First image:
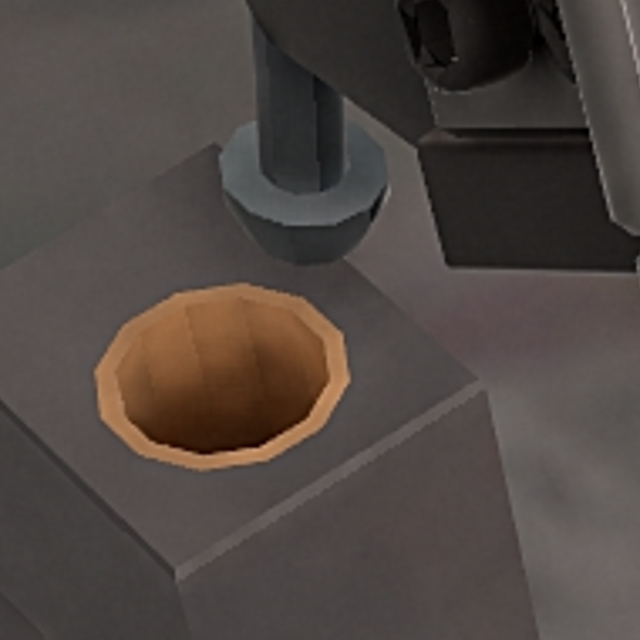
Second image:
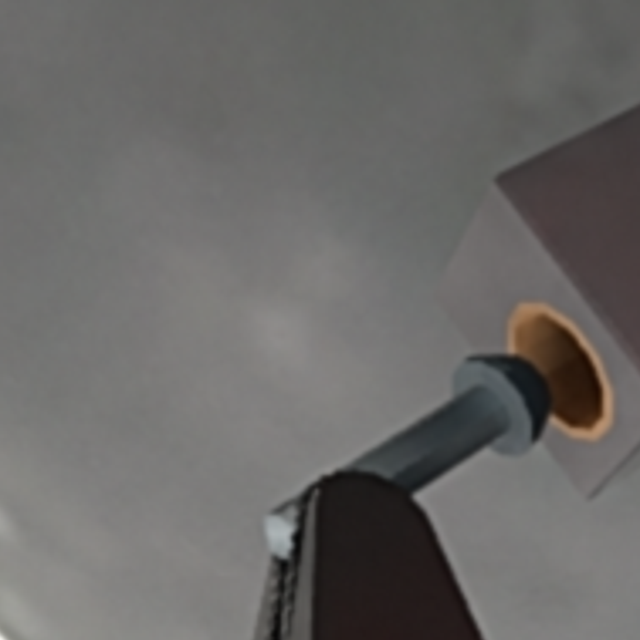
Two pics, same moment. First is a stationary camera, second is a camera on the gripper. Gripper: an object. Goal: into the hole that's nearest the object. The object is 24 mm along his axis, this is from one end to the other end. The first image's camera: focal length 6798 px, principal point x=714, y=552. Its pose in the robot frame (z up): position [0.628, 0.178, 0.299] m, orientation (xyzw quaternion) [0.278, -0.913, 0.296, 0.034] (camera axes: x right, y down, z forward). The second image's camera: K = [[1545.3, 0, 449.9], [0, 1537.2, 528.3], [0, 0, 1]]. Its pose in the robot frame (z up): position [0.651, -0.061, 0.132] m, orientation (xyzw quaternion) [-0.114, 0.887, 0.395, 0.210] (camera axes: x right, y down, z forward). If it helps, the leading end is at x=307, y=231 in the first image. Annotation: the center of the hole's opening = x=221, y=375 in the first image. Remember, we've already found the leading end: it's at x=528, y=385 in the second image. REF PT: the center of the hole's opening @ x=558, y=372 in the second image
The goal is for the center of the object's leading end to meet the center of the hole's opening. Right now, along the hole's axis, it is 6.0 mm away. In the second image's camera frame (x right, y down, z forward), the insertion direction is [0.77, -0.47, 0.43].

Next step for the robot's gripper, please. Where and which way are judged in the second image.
Tilt the object's rear end 2° toward the top of the picture and 7° away from the viewer, pivoting on its leading end. Move the object 5 mm away from the viewer. Then slide it straight in.
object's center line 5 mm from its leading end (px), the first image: x=302, y=147
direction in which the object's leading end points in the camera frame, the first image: [0.00, 0.69, 0.73]
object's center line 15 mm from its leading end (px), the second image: x=372, y=485
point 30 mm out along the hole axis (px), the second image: x=221, y=567
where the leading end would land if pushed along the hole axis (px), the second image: x=591, y=349
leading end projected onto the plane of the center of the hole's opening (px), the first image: x=330, y=327
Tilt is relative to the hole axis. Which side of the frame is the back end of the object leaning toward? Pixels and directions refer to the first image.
Right
